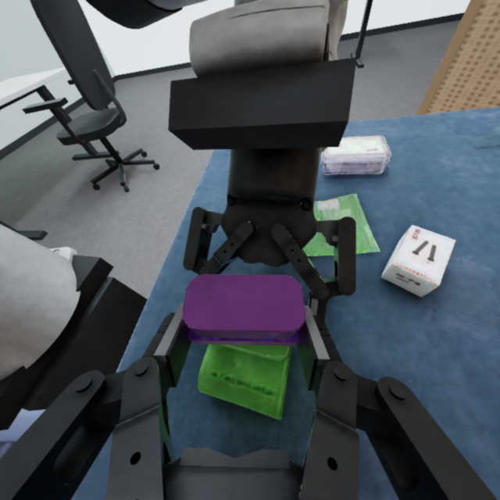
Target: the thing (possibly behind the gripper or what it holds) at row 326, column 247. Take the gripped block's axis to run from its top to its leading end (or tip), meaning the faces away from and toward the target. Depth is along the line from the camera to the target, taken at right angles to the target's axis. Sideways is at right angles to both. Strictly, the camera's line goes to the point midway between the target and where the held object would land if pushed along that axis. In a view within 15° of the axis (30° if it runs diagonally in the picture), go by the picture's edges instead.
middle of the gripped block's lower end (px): [245, 319]
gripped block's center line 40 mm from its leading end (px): [243, 301]
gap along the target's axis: 7 mm
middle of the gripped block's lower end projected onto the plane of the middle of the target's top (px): [247, 322]

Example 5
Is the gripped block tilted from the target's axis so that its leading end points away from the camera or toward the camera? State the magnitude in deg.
away, 7 degrees

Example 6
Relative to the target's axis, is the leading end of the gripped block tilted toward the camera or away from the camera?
away

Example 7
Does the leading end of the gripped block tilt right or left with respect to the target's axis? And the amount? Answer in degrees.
left, 5 degrees

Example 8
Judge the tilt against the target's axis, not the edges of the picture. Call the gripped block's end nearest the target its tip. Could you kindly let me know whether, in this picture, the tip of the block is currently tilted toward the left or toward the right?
The tip is tilted toward the left.

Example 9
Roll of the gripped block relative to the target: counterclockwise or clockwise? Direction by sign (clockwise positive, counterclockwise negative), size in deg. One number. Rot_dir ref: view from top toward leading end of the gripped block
-14

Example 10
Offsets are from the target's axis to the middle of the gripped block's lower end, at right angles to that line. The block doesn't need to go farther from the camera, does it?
No, it doesn't.

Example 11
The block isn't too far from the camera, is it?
Yes, it is.
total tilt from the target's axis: 9 degrees
